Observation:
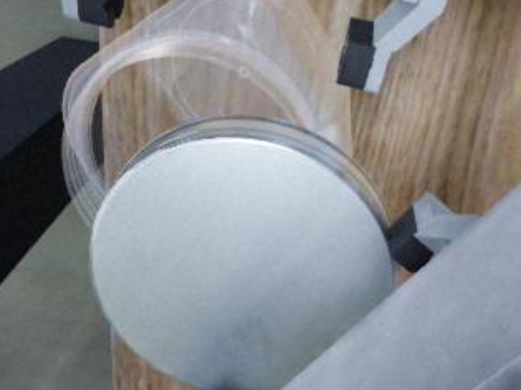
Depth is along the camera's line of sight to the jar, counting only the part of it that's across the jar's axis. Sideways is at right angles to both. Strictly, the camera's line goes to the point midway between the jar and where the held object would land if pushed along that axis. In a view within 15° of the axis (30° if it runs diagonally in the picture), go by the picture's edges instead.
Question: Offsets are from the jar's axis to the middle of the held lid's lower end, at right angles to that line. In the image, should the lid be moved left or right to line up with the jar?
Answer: Left
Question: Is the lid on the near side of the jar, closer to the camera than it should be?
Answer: No
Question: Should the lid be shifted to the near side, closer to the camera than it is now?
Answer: Yes
